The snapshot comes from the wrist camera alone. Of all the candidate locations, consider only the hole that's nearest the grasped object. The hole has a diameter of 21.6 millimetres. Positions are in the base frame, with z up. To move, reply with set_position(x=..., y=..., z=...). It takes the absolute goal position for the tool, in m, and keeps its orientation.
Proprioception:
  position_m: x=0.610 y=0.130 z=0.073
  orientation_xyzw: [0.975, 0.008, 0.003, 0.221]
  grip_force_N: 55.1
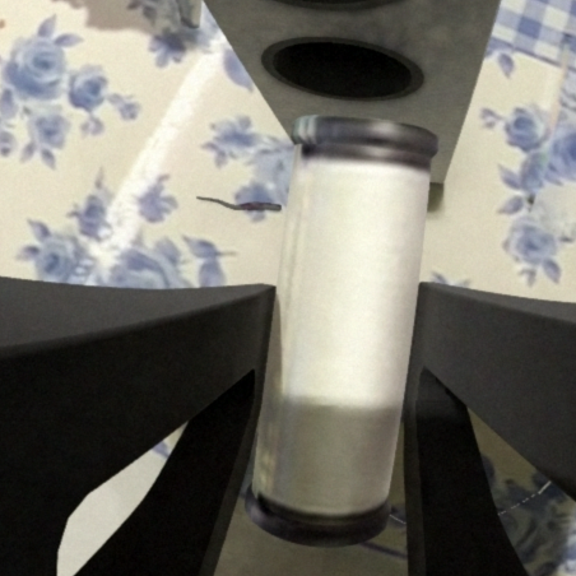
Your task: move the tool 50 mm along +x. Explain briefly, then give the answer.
Now at x=0.610 y=0.130 z=0.073
Move by x=0.050 y=0.000 z=0.000
x: 0.610 + 0.050 = 0.660
y: 0.130 + 0.000 = 0.130
z: 0.073 + 0.000 = 0.073
Answer: set_position(x=0.660, y=0.130, z=0.073)
